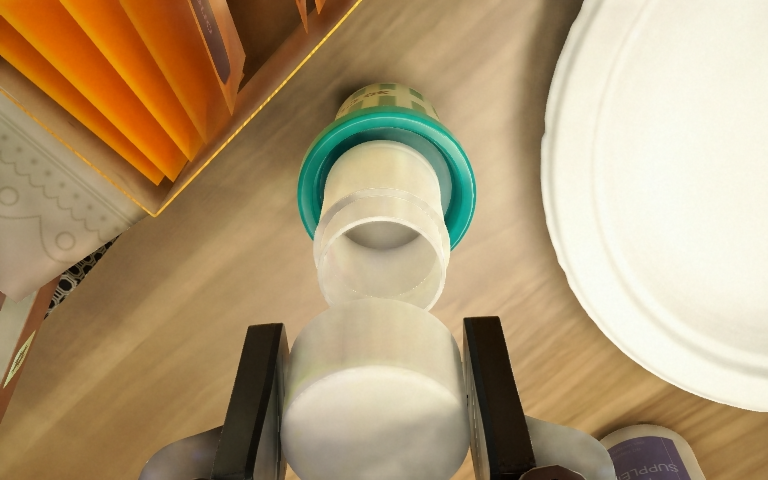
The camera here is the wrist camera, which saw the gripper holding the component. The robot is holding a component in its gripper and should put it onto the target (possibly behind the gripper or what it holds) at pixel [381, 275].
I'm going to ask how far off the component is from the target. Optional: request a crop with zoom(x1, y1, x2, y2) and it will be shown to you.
zoom(250, 140, 590, 480)
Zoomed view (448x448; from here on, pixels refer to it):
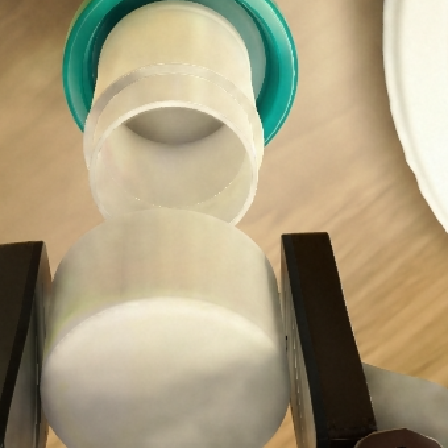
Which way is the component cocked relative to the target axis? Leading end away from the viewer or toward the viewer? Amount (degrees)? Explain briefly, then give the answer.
If it were straight, the component would be seen about 36° from end-on
It's seen about 40° from end-on
Its back end leans 40 - 36 = 4° away from the viewer, so its leading end points toward the viewer
Final answer: toward, 4 deg
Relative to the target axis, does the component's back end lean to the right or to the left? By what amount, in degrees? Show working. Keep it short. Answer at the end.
Leading end at (164, 300)
20 mm back along its center line: (165, 402)
If it were straight, that would be at (161, 394)
The difference has a component of 4.4 px to the right
At about 7.89 px/mm, that's 4.4 / 7.89 = 0.6 mm
Its back end leans asin(0.6 / 20) = 2° that way, so its leading end points to the left
Final answer: right, 2 deg
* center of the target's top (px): (172, 178)
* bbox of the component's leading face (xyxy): [51, 207, 278, 384]
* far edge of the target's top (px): (169, 250)
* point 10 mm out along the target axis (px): (171, 208)
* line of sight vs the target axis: 29 deg
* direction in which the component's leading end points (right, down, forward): [-0.01, -0.51, 0.86]
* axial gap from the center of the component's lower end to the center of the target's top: 35.7 mm
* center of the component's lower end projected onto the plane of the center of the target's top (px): (169, 178)
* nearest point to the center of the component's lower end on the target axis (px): (168, 300)
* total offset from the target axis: 0.5 mm
